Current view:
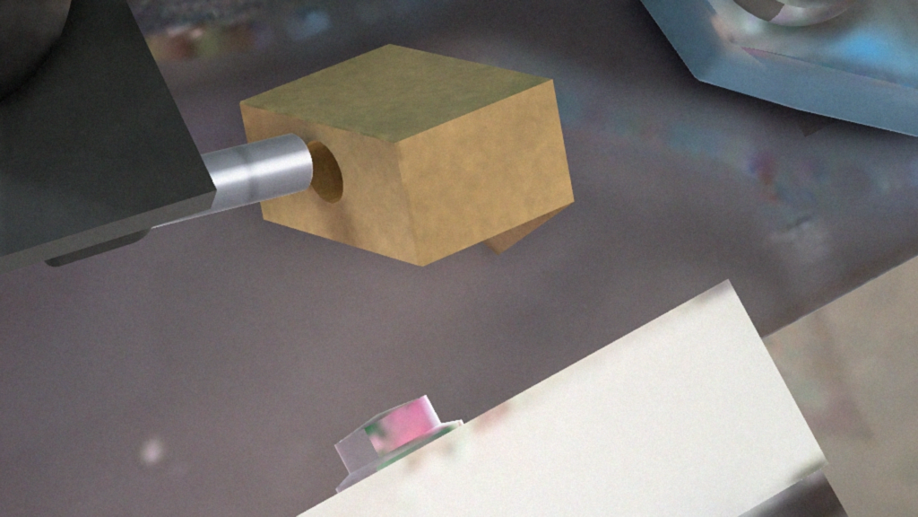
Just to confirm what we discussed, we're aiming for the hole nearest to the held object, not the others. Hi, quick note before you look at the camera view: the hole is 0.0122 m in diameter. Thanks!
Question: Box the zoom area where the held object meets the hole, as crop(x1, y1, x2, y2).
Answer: crop(180, 90, 360, 270)
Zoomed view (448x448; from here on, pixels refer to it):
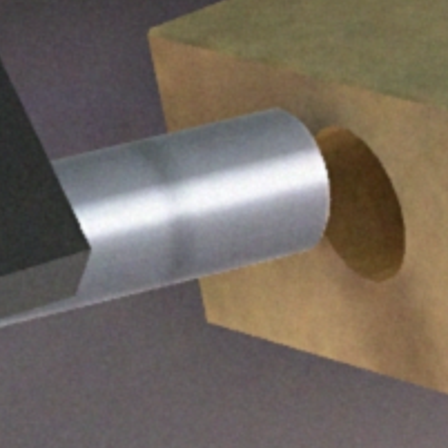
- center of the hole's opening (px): (356, 204)
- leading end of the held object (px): (297, 178)
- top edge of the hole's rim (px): (324, 127)
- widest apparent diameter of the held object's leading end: 146 px
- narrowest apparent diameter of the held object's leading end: 68 px
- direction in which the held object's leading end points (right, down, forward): [0.84, -0.22, 0.50]
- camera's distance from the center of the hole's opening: 65.8 cm
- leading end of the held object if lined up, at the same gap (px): (326, 216)

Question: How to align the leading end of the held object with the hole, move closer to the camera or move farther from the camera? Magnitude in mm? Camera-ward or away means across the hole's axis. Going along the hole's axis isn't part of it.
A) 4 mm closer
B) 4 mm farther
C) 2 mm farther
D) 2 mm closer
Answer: D

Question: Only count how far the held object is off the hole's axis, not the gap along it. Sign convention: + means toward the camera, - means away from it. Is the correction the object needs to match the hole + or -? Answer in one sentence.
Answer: The correction is +.

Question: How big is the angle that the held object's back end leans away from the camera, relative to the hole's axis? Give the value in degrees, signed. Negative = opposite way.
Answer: +1

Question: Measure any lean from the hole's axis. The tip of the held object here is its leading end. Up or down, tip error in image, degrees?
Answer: Down 7°
